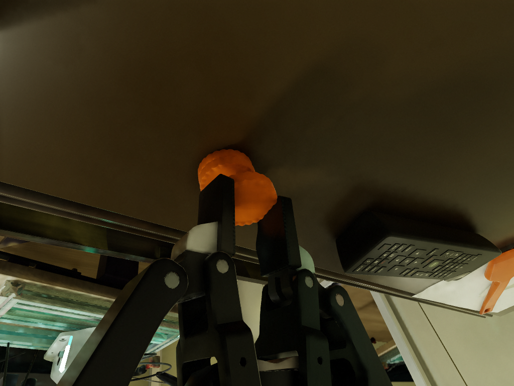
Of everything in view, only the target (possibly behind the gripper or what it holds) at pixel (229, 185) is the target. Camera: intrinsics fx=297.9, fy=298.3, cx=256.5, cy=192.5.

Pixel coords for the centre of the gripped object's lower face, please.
[243, 195]
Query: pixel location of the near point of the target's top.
[224, 164]
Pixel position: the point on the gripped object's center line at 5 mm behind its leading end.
[245, 202]
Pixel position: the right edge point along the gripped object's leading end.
[273, 188]
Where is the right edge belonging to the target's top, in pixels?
[257, 179]
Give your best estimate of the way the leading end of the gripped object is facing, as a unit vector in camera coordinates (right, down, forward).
[-0.22, -0.68, 0.70]
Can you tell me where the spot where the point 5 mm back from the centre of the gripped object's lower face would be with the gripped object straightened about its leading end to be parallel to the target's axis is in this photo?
[245, 202]
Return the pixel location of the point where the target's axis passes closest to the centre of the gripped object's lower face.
[232, 205]
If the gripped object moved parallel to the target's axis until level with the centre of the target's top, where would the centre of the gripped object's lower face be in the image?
[239, 175]
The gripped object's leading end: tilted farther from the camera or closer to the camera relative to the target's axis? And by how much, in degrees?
2° farther
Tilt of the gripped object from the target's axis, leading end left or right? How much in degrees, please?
2° left
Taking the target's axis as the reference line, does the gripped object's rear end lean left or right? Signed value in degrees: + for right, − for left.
2
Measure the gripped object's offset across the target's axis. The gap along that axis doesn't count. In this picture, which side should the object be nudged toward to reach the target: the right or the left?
It should be nudged toward the left.
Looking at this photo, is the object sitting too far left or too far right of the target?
It's sitting too far right.
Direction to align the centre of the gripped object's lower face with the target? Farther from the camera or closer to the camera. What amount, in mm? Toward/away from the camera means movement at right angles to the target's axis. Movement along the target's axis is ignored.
6 mm farther
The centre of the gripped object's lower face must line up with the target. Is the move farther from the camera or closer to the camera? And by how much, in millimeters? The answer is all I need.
6 mm farther
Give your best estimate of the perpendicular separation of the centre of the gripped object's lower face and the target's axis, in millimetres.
9
